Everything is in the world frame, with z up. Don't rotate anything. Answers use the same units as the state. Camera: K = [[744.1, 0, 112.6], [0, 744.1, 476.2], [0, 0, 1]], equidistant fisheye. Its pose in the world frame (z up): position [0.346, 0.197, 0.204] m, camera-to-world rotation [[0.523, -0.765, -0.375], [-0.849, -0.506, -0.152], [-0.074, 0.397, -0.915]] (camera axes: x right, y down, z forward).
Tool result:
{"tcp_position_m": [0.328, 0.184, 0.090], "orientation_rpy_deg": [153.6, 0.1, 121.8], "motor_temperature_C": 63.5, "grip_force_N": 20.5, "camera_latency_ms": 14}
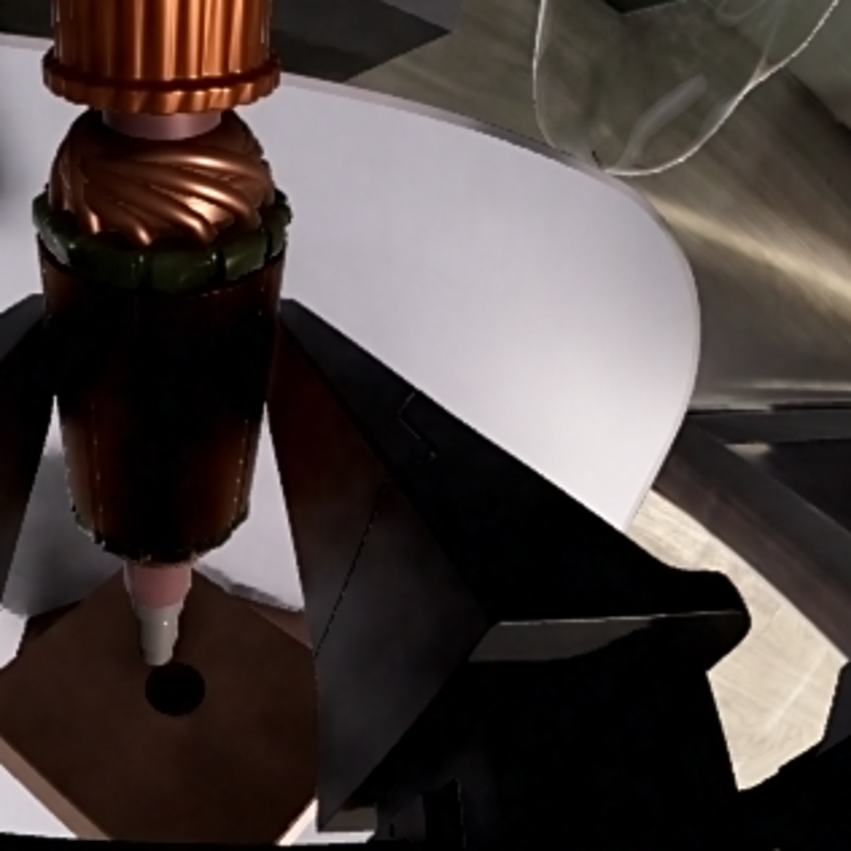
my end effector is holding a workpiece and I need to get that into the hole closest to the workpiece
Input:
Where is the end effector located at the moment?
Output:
[0.328, 0.184, 0.090]
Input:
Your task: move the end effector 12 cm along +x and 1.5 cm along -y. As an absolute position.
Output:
[0.448, 0.169, 0.090]
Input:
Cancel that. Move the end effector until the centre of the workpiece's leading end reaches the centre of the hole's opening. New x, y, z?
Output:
[0.326, 0.177, 0.097]
